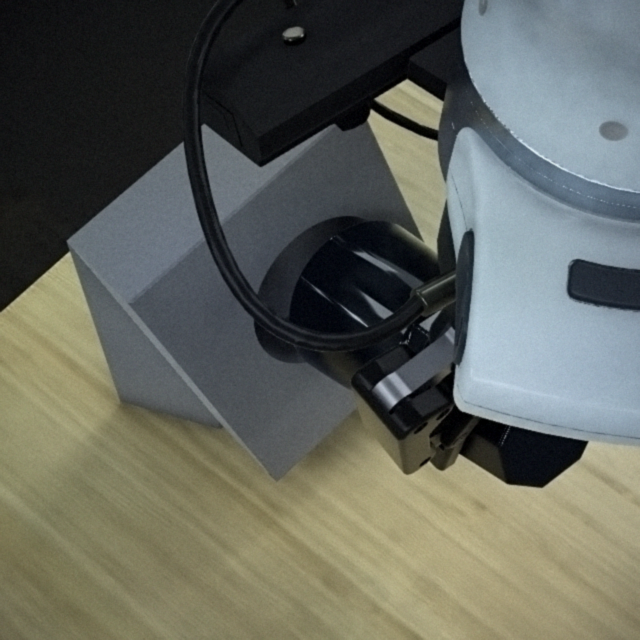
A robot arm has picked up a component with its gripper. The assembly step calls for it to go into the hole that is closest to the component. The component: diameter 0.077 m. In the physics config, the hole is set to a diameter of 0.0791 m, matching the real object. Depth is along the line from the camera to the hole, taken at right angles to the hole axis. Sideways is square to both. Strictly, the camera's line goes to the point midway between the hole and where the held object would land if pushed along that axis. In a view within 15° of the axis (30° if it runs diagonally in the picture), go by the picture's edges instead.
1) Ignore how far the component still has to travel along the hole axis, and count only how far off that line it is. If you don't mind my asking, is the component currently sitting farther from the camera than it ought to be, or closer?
farther
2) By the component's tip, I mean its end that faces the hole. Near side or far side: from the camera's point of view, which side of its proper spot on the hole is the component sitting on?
Far side
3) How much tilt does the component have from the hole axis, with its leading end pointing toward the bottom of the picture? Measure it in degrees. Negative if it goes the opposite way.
3
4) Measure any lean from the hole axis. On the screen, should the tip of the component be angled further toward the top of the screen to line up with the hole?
Yes
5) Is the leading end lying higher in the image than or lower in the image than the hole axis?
higher
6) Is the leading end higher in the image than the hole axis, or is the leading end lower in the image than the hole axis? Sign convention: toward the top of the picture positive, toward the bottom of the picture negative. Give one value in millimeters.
8
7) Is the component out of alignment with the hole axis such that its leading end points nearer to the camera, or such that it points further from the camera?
further
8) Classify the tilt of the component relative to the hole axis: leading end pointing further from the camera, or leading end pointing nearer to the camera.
further
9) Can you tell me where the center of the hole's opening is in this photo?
x=323, y=291
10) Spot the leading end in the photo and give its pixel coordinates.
x=358, y=297
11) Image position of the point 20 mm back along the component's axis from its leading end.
x=383, y=315
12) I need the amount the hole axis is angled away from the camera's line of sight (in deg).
49°
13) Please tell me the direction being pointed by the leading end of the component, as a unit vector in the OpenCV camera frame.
[-0.55, -0.40, 0.73]
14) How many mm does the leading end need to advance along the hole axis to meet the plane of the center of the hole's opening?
17 mm
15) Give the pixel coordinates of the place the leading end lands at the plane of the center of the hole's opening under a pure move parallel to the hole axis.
x=337, y=281
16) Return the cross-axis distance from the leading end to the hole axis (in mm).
8 mm
